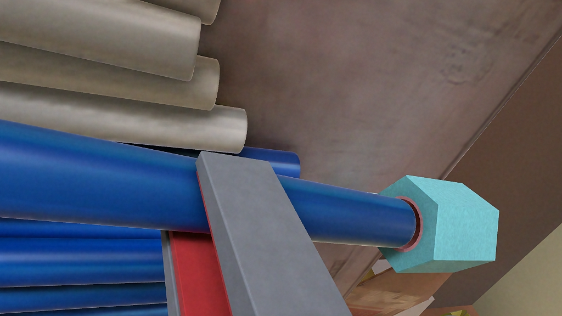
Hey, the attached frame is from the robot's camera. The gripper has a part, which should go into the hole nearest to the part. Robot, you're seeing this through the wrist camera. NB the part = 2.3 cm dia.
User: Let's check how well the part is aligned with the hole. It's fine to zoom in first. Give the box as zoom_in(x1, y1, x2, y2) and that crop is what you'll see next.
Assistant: zoom_in(320, 110, 510, 300)
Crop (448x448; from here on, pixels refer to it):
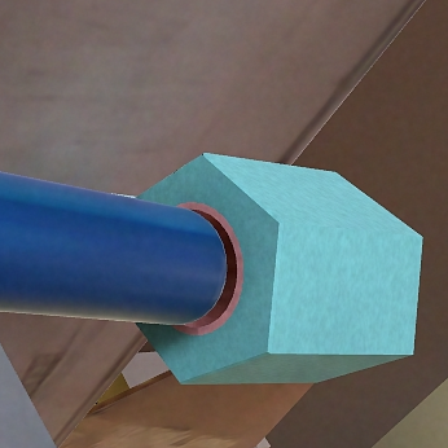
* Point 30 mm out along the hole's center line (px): (71, 259)
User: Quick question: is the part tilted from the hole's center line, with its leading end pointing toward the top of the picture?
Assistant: No
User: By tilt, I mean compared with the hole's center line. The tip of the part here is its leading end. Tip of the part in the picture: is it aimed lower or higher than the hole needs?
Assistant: lower
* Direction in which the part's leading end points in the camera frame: [0.83, 0.19, 0.53]
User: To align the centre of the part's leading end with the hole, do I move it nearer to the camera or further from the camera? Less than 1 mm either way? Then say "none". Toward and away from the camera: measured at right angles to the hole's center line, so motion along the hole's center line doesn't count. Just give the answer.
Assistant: Further
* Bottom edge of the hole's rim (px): (190, 327)
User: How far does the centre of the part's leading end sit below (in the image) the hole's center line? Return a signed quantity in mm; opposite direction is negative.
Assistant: -0.2
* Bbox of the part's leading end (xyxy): [132, 208, 229, 325]
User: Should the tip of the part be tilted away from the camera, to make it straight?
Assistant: No
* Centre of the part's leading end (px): (178, 265)
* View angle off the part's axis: 38°
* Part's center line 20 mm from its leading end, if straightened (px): (97, 260)
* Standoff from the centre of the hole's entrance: 5.1 mm
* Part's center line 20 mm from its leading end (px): (108, 256)
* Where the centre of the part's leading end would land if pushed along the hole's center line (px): (197, 267)
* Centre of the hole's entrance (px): (190, 267)
